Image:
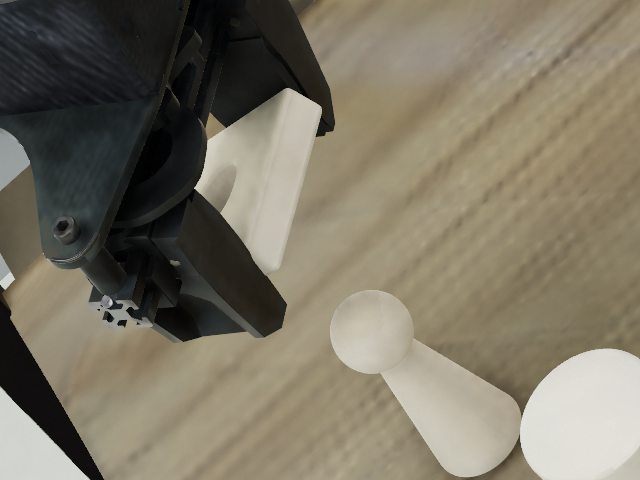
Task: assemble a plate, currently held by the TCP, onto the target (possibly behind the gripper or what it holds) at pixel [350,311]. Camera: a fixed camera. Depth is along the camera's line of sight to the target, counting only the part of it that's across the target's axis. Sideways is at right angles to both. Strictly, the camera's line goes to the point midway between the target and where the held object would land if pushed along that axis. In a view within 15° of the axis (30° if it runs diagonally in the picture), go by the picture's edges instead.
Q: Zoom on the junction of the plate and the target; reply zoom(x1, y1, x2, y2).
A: zoom(90, 0, 470, 380)
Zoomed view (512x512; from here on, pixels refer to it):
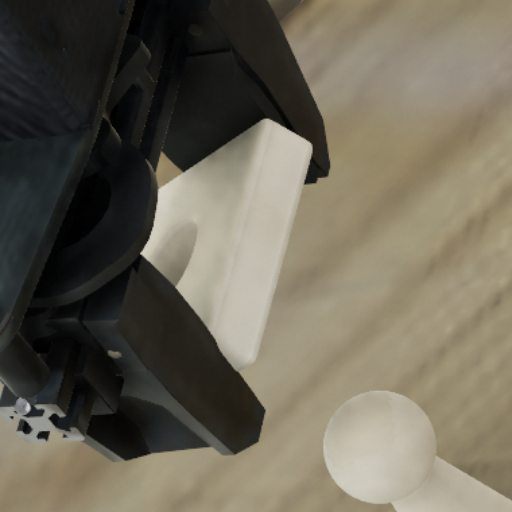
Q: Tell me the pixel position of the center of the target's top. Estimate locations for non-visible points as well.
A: (350, 419)
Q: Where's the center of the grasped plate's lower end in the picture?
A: (214, 295)
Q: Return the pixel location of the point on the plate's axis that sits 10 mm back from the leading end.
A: (165, 268)
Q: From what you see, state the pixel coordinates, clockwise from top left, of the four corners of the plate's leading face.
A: (173, 234), (317, 141), (260, 364), (114, 443)
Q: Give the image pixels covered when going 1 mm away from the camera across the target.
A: 3.8
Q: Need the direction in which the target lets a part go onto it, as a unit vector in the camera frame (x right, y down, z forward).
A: [0.55, 0.53, 0.65]
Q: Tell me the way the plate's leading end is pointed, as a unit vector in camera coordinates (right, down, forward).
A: [0.80, 0.44, 0.40]
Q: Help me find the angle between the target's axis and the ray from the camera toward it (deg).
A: 48°
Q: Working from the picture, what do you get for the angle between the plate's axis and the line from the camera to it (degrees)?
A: 68°
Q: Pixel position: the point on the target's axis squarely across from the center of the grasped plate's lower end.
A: (233, 308)
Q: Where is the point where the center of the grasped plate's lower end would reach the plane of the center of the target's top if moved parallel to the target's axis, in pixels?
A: (331, 406)
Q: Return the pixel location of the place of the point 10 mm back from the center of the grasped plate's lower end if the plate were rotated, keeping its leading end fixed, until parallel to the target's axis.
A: (180, 262)
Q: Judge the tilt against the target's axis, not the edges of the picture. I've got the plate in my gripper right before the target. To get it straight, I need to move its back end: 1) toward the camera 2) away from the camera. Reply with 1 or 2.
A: 1
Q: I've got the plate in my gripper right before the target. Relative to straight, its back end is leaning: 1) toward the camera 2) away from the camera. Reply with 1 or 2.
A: 2
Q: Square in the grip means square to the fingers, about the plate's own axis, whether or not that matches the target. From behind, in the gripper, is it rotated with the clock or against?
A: with
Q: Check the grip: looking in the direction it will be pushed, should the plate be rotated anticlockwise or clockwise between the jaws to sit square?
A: It should be rotated anticlockwise between the jaws.
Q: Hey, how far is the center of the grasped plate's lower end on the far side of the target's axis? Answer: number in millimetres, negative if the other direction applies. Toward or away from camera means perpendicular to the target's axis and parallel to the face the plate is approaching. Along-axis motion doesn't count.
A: 6.1
